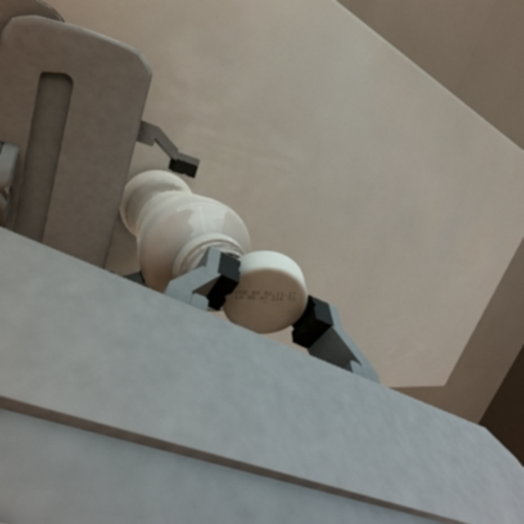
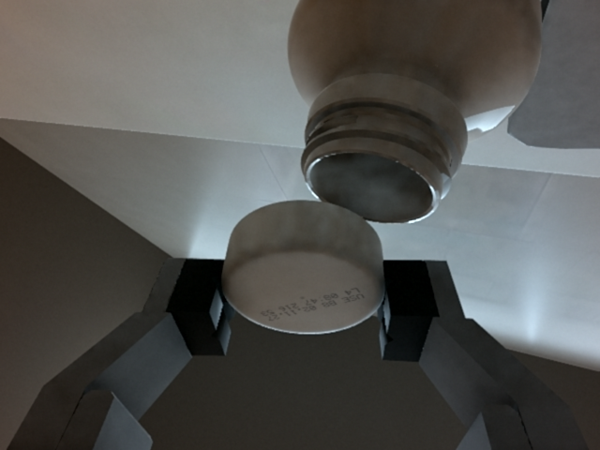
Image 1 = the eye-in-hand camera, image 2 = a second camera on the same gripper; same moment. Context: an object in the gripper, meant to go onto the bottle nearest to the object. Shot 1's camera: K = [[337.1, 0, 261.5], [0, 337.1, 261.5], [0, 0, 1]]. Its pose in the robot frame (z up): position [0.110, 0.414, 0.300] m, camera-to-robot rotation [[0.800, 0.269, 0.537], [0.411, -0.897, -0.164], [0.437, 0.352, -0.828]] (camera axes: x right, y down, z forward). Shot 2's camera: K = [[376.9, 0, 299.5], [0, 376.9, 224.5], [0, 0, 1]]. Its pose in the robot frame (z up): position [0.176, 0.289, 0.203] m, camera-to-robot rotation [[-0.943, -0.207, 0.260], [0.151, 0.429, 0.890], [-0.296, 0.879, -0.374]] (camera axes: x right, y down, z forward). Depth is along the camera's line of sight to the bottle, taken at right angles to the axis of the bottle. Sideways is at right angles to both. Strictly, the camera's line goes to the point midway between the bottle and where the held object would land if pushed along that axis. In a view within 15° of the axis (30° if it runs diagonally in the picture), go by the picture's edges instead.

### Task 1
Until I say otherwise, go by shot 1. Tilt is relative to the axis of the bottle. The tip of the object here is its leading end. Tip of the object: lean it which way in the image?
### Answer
Left

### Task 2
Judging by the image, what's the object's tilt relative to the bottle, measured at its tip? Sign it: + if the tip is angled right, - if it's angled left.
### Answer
23°

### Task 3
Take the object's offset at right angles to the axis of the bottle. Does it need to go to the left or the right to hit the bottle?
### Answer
left

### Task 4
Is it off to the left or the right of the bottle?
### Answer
right

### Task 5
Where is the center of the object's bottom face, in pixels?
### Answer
(263, 286)

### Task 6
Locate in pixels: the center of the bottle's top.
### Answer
(221, 282)

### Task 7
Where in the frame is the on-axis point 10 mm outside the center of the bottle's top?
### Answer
(228, 290)

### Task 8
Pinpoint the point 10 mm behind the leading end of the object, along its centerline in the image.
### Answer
(264, 299)

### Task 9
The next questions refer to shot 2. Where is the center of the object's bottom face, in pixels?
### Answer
(304, 253)

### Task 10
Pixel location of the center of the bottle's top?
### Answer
(368, 192)

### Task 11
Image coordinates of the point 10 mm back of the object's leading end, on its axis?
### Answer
(302, 287)

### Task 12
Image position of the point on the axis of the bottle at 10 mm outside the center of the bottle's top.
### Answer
(358, 228)

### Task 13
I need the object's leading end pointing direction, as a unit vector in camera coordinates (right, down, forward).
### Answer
[0.06, -0.73, 0.68]

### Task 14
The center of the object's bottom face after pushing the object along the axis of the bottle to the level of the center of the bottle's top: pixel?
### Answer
(322, 199)

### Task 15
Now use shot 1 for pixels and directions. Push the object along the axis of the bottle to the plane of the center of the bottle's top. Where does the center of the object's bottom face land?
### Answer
(249, 273)
